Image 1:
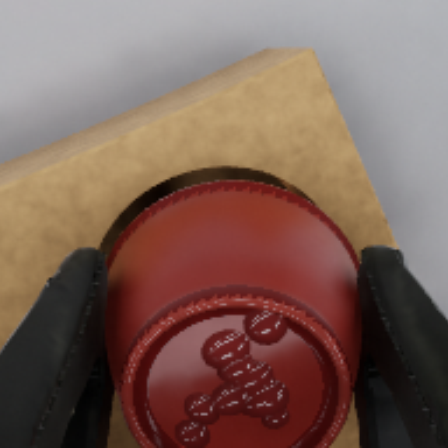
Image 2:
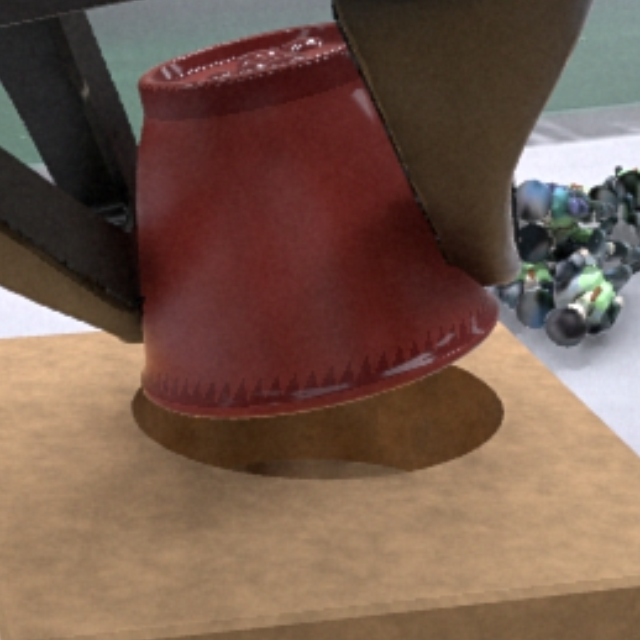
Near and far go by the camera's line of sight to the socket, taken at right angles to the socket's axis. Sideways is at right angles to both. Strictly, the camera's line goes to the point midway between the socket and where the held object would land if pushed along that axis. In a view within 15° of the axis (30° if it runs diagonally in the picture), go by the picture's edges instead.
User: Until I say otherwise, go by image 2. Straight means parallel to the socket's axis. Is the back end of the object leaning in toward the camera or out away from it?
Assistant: away

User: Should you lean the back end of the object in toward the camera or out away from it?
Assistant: toward

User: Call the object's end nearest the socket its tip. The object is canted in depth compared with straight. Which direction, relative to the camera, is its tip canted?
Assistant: Toward the camera

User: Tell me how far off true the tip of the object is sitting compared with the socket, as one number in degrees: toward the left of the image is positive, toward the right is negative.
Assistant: -13°

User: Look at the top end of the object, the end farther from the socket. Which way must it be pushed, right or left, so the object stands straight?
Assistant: Right

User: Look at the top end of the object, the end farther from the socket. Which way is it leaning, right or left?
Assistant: Left
